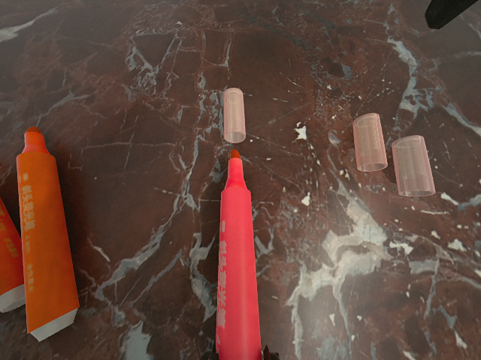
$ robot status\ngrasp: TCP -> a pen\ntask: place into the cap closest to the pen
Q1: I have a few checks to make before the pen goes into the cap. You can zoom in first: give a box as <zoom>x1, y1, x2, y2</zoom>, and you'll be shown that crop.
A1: <zoom>190, 110, 290, 210</zoom>
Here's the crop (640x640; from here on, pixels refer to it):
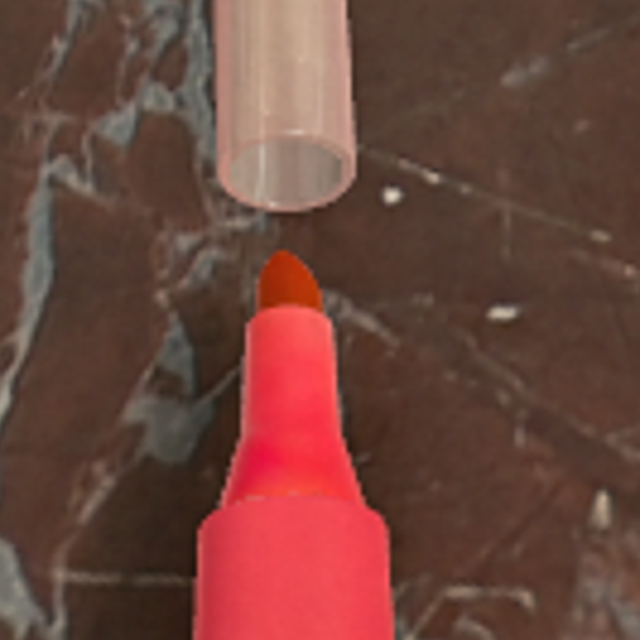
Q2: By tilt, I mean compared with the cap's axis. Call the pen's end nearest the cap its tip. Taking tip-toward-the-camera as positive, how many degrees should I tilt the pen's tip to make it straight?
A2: 10 degrees
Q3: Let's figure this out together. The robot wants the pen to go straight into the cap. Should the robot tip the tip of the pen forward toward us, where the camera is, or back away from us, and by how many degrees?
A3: Forward toward us, 10 degrees.
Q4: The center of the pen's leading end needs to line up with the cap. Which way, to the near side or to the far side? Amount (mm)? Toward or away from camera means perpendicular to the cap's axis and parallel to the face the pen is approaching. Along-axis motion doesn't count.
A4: 8.1 mm to the far side
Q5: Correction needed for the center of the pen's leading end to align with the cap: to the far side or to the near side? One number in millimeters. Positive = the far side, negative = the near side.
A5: 8.1
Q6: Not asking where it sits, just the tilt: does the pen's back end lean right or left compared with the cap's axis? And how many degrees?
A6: 1 degree left
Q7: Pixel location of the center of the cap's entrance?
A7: (286, 174)
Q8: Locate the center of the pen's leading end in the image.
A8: (288, 266)
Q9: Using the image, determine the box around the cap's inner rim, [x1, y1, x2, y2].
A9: [232, 142, 340, 204]
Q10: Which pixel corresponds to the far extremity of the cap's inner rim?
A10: (287, 204)
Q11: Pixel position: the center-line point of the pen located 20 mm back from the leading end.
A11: (291, 461)
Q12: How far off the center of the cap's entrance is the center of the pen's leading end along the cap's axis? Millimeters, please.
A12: 15.0 mm
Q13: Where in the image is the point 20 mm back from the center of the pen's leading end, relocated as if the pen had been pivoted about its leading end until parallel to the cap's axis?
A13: (295, 477)
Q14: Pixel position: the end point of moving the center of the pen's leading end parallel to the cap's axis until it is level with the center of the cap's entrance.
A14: (283, 126)
